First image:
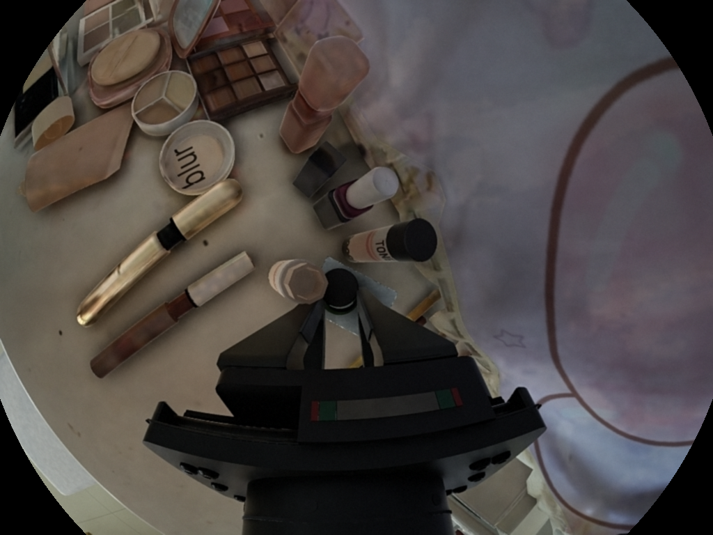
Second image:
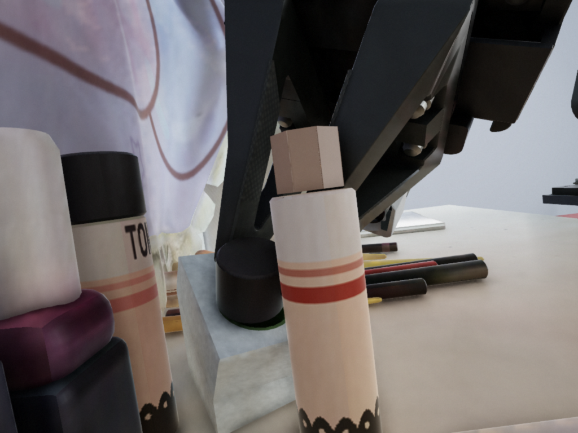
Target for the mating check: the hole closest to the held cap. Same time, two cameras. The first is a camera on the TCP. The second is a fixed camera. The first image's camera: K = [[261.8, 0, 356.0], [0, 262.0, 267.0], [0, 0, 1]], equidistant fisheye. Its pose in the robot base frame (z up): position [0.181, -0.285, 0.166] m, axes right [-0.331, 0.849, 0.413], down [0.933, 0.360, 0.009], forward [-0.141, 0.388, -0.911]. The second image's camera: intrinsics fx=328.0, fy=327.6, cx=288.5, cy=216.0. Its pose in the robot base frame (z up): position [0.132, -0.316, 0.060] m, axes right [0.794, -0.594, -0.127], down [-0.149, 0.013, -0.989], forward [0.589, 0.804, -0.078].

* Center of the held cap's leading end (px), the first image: (340,291)
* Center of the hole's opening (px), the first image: (339,295)
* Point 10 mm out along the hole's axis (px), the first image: (337,294)
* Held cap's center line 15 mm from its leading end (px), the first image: (338,287)
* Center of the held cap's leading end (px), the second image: (250,299)
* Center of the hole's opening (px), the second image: (255,302)
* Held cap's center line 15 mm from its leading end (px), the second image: (252,257)
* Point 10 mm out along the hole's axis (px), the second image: (260,274)
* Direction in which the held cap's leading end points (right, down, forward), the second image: [-0.10, 0.88, 0.46]
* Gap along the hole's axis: 2 mm
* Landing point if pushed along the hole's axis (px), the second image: (249,304)
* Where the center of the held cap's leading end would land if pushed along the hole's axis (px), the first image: (340,291)

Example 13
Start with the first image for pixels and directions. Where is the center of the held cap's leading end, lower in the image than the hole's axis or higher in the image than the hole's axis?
Higher

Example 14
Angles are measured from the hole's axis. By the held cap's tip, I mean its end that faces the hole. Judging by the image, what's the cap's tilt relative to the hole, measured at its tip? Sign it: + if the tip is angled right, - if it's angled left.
-3°

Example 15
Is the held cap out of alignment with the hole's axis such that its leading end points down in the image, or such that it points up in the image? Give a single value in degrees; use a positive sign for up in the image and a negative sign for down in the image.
-5

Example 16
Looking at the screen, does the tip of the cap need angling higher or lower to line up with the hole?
Higher

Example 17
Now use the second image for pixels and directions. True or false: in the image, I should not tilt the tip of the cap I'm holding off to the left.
False

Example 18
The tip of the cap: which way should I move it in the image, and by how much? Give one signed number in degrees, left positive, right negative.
5°
